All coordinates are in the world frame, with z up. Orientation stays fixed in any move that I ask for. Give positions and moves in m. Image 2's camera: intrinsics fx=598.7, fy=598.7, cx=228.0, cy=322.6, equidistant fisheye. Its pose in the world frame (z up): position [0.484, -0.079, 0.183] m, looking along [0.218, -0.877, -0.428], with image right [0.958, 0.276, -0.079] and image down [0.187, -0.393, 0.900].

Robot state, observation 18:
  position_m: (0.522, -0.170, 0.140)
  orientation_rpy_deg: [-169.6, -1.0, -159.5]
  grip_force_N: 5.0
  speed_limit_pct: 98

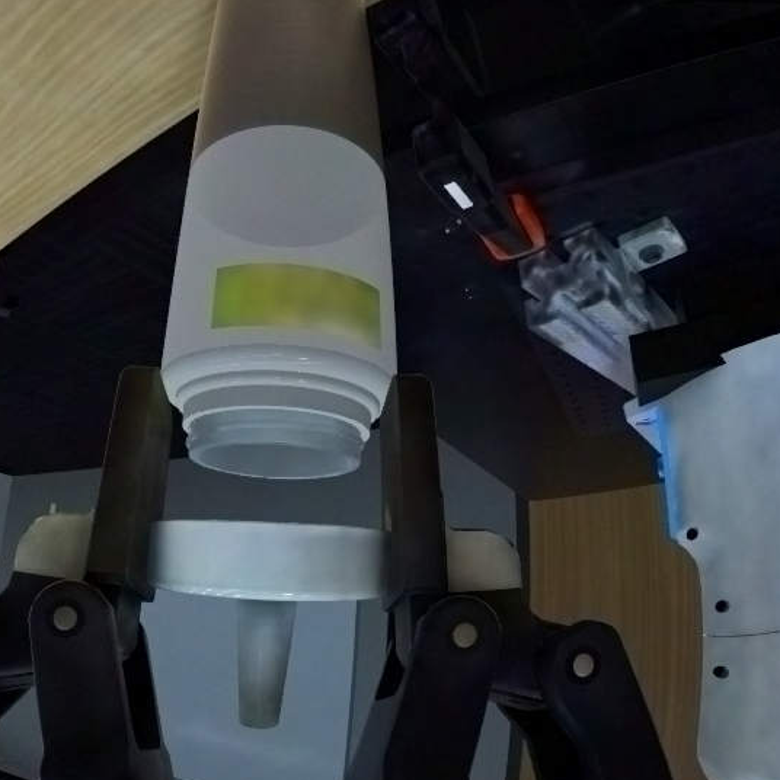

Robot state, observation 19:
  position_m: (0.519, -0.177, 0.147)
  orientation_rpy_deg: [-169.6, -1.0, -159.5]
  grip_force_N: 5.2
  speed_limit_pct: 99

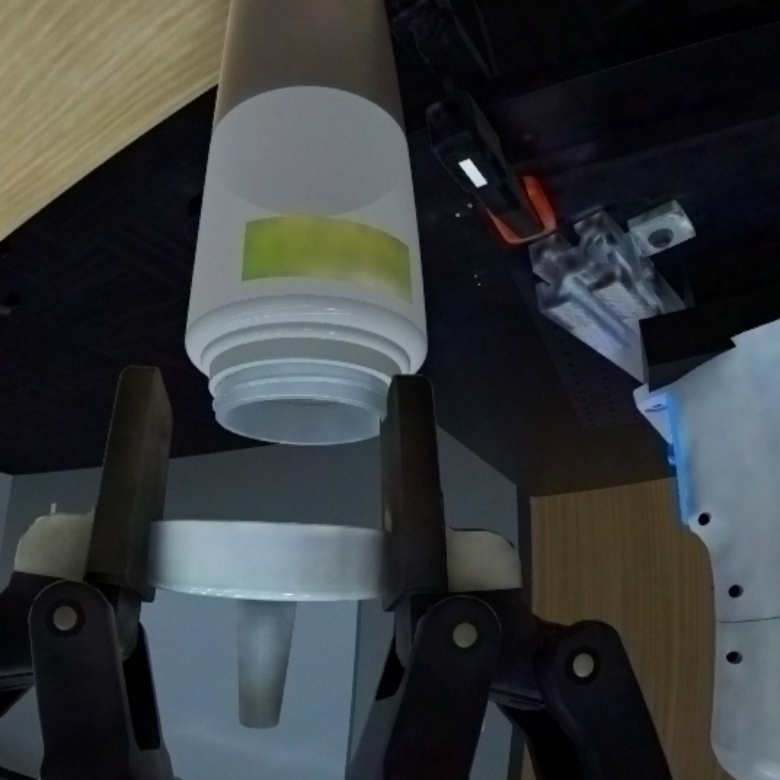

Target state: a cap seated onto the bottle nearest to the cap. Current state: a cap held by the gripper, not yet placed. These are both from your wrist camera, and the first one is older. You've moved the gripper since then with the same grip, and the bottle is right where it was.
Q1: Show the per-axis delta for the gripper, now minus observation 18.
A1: (-0.003, -0.007, 0.007)
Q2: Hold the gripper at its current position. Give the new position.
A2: (0.519, -0.177, 0.147)
